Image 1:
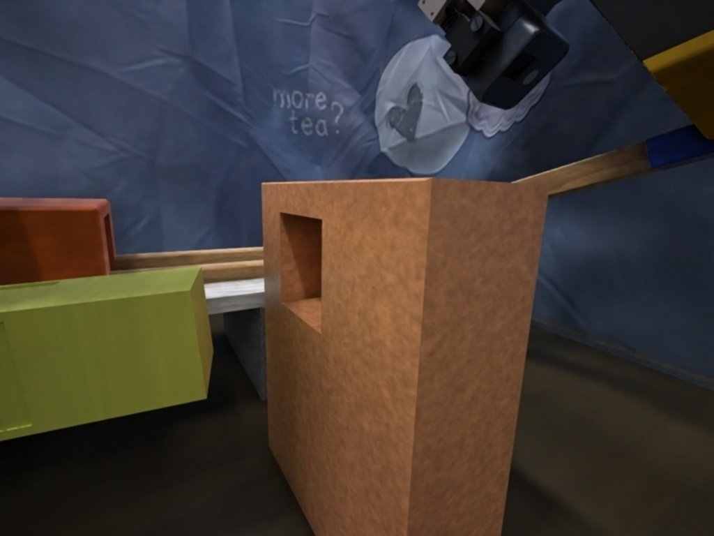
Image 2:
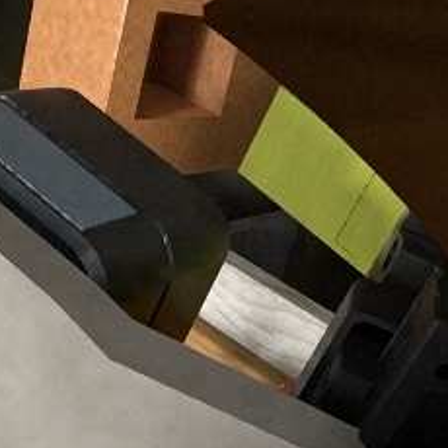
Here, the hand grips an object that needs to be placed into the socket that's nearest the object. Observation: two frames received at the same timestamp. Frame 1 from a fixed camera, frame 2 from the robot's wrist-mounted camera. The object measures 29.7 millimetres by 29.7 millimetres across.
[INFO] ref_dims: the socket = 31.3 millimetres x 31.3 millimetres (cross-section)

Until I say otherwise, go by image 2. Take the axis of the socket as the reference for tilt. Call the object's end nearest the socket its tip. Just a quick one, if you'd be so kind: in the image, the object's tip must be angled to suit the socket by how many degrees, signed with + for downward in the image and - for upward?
+11°

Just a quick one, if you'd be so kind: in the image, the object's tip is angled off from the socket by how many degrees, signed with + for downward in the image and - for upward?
-11°

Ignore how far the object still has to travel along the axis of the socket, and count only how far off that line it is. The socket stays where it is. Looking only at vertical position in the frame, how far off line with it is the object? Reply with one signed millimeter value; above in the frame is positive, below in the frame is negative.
-2.5 mm

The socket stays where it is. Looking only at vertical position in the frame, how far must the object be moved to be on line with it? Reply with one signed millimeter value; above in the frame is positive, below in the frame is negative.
+2.5 mm

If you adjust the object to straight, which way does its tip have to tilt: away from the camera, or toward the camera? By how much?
Away from the camera, 8 degrees

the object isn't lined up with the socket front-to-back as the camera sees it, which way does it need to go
forward, toward the camera
